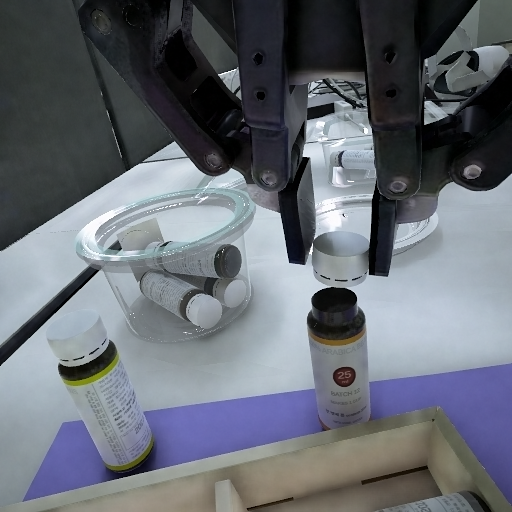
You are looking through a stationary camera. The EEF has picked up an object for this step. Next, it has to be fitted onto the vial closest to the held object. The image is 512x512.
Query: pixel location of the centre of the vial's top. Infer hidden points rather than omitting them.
(333, 299)
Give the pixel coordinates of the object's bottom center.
(339, 273)
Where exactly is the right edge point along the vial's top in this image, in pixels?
(357, 297)
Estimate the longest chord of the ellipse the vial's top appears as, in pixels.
46
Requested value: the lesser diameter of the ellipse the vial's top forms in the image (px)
25
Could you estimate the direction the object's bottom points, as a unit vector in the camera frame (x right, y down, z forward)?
[0.06, 0.87, 0.49]
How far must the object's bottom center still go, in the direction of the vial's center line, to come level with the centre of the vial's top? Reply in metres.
0.0108 m
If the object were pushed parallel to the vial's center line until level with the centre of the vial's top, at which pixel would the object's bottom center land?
(341, 296)
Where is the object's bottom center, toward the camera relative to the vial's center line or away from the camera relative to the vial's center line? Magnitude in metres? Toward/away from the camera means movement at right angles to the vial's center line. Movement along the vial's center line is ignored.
0.0016 m away
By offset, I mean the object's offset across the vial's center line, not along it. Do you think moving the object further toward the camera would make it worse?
No
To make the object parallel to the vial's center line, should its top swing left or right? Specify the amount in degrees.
6 degrees left
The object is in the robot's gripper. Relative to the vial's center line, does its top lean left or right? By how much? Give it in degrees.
6 degrees right
